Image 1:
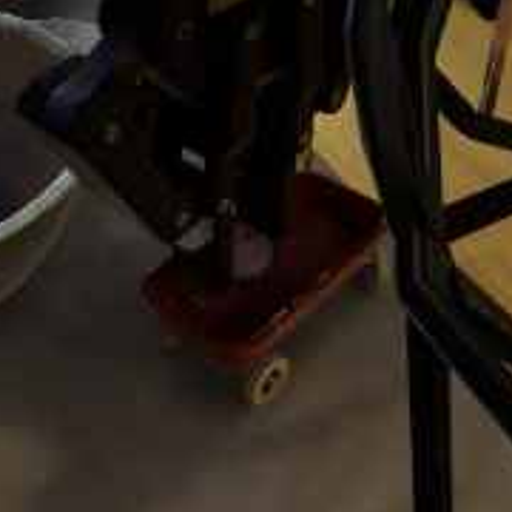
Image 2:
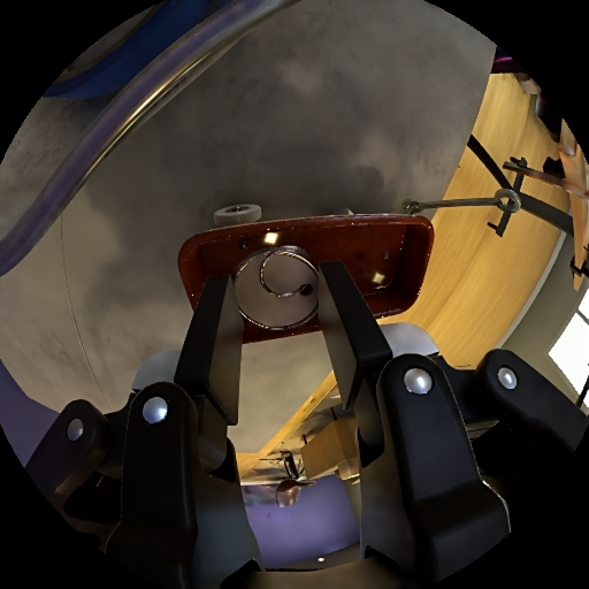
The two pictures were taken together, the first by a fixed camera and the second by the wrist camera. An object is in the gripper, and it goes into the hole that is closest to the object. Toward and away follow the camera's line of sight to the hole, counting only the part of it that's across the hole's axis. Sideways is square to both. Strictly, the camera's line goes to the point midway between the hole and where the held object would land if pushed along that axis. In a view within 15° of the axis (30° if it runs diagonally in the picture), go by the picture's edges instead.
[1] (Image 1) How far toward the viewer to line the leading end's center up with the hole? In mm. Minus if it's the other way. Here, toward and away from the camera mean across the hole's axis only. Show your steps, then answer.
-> Image 1: leading end at [234, 251], hole at [275, 247]
Image 2: leading end at [279, 289], hole at [325, 284]
Let g be the gap along the axis, d the offset away from image 1's camera, and s the offset to the right in image 1
s ≈ -14.6 mm
In image 1 it looks -2.6 mm out along the axis: 0.76 g + 0.65 d + 0.02 s = -2.6
In image 2 it looks -13.2 mm across the axis (right is positive): 0.99 d + 0.17 s = -13.2
Solving: g = 6.2 mm, d = -10.8 mm
Answer: -10.8

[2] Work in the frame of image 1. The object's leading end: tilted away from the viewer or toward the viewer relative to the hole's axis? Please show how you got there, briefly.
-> If it were straight, the object would be seen about 49° from end-on
It's seen about 45° from end-on
Its back end leans 49 - 45 = 4° toward the viewer, so its leading end points away from the viewer
Answer: away

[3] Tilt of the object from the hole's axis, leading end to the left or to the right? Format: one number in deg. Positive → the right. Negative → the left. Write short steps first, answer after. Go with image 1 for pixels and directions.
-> Leading end at [234, 251]
10 mm back along its center line: [233, 230]
If it were straight, that would be at [235, 229]
The difference has a component of 1.9 px to the left
At about 2.91 px/mm, that's 1.9 / 2.91 = 0.7 mm
Its back end leans asin(0.7 / 10) = 4° that way, so its leading end points to the right
Answer: 4

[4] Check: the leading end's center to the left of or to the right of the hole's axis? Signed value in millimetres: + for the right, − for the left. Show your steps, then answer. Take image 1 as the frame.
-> Leading end at [234, 251], hole at [275, 247]
Gap along the axis ≈ 6.4 mm
Pushed straight in, it lands at [233, 264]
Its miss has a component of 40.6 px to the left
Scale that way ≈ 2.77 px/mm
Offset = 40.6 / 2.77 = 14.7 mm
Answer: -14.7
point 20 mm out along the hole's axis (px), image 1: [278, 204]
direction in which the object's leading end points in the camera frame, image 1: [-0.05, 0.83, 0.56]
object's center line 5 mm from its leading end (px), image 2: [280, 298]
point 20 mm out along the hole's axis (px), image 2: [345, 319]
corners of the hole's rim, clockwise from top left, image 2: [178, 248], [433, 224], [411, 308], [213, 345]
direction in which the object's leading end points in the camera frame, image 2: [-0.10, -0.57, 0.82]
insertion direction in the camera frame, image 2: [-0.20, -0.56, 0.80]
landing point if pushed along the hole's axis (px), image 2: [276, 279]

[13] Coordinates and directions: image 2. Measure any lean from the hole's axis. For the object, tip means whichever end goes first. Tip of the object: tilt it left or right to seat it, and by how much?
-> Left by 5°

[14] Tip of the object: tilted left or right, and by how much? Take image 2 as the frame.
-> Right by 5°
